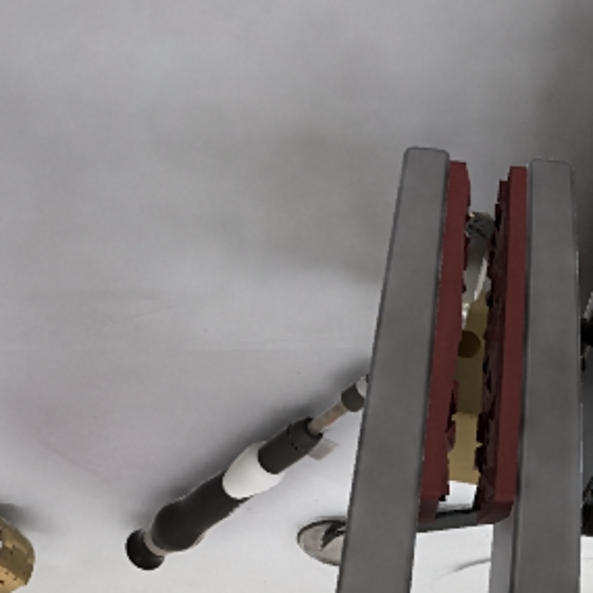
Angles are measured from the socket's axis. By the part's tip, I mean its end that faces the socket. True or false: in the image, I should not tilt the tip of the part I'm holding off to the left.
False
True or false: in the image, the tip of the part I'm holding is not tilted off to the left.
True
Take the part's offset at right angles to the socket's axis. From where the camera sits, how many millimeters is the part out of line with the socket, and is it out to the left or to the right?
2 mm, to the left
